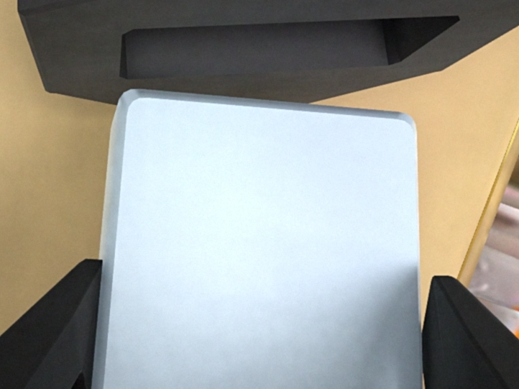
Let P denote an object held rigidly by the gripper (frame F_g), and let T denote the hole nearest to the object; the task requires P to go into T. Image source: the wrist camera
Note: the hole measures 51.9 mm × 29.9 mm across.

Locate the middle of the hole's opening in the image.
(279, 50)

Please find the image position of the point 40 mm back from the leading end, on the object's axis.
(248, 376)

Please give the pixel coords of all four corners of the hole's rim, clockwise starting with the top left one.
(122, 29), (467, 15), (395, 65), (119, 80)

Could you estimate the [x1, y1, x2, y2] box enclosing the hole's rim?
[119, 15, 467, 80]

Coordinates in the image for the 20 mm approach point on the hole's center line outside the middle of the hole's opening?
(294, 172)

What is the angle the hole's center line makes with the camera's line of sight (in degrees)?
75°

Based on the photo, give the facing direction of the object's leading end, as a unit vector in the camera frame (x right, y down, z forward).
[0.04, -0.96, 0.28]

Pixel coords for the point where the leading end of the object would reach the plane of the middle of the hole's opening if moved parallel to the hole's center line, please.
(252, 55)

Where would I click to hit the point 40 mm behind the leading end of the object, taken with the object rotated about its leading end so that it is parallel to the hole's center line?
(285, 374)

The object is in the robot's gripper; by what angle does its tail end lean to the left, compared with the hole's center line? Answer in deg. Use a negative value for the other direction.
+8

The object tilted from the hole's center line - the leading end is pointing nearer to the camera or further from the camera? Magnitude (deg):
further, 1°

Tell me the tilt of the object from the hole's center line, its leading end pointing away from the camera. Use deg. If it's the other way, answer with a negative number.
+1

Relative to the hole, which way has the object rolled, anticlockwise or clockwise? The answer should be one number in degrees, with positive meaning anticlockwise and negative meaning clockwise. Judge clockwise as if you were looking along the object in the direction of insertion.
-2

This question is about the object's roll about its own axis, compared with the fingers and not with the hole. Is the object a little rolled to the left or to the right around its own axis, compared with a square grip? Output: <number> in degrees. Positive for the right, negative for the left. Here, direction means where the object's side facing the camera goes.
+13

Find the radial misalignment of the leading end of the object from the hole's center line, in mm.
4.8 mm
